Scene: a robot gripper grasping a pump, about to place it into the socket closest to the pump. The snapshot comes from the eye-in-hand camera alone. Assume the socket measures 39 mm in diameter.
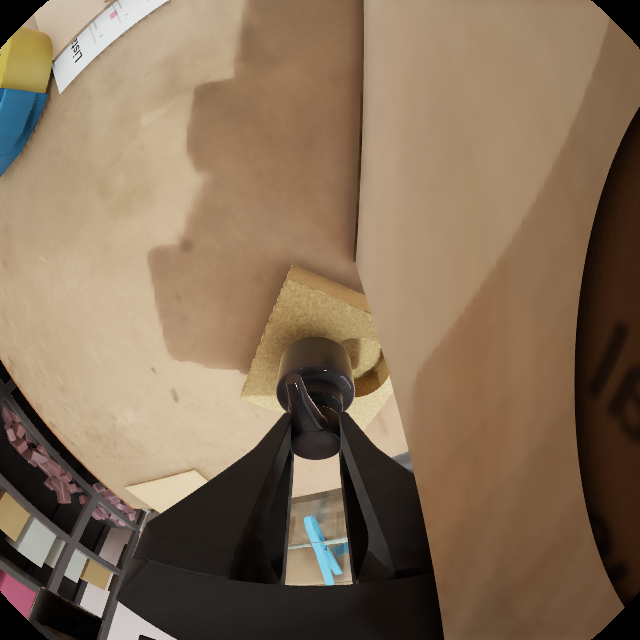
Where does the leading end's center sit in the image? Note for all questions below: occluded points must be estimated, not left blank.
(315, 366)

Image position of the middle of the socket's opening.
(354, 369)

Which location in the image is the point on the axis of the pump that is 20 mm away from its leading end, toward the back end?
(315, 393)

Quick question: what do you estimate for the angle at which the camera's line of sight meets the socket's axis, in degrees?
35°

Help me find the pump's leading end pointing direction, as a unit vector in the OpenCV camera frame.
[-0.02, -0.49, 0.87]

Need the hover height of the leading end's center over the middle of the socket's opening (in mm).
6.4 mm

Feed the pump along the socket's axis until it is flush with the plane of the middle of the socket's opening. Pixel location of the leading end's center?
(315, 359)

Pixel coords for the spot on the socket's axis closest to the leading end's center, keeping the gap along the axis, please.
(356, 376)

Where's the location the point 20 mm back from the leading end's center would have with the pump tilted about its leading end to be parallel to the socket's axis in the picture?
(314, 391)

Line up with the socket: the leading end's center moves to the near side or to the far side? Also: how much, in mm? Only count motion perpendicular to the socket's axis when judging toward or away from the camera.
far side, 8.7 mm

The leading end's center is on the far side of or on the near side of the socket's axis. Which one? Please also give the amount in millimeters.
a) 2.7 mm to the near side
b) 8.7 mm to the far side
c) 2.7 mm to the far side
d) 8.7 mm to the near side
d

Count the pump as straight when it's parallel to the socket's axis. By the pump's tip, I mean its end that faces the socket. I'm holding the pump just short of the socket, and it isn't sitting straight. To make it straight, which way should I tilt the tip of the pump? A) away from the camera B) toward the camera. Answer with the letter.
A

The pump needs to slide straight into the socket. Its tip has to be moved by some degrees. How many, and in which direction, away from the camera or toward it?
4 degrees, away from the camera.

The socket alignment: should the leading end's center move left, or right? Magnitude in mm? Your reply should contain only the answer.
right, 20.2 mm

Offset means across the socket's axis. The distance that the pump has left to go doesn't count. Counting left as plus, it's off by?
20.2 mm

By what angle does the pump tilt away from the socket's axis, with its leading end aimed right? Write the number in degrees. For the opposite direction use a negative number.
-1
